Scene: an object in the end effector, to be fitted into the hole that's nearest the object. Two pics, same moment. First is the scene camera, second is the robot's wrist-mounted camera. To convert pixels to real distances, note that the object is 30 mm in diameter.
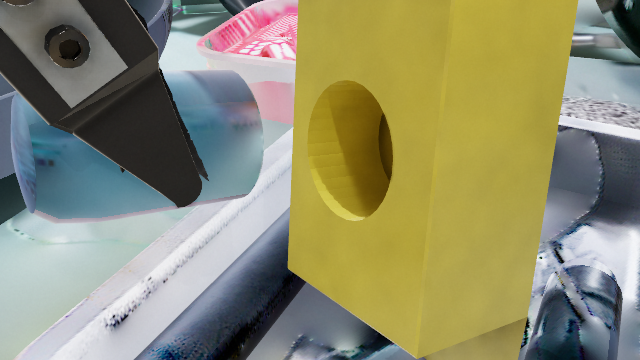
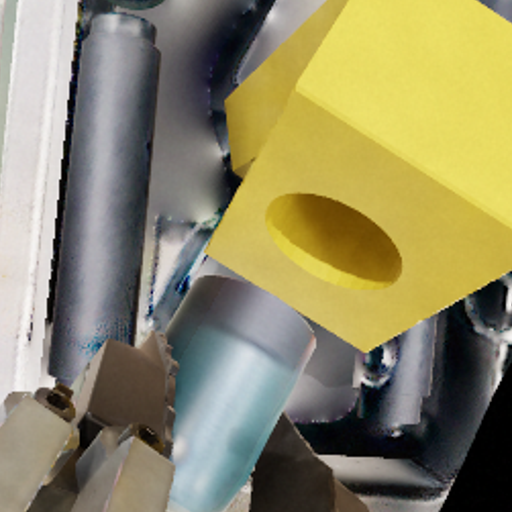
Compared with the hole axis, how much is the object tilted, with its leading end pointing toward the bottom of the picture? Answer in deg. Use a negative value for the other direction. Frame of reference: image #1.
-1
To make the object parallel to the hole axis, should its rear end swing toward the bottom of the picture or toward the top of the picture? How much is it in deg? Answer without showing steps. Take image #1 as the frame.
1° up
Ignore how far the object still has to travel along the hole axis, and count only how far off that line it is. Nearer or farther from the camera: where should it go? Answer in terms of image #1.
nearer
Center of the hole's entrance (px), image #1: (346, 151)
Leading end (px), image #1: (232, 134)
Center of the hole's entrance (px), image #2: (331, 244)
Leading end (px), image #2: (254, 314)
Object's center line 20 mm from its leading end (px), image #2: (211, 392)
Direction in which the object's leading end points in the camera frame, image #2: [0.47, -0.83, 0.29]
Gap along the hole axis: 27.4 mm
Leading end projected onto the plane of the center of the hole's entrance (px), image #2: (309, 218)
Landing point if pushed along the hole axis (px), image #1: (328, 127)
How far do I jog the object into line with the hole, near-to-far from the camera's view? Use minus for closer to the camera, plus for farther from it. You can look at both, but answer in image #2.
+5.5 mm
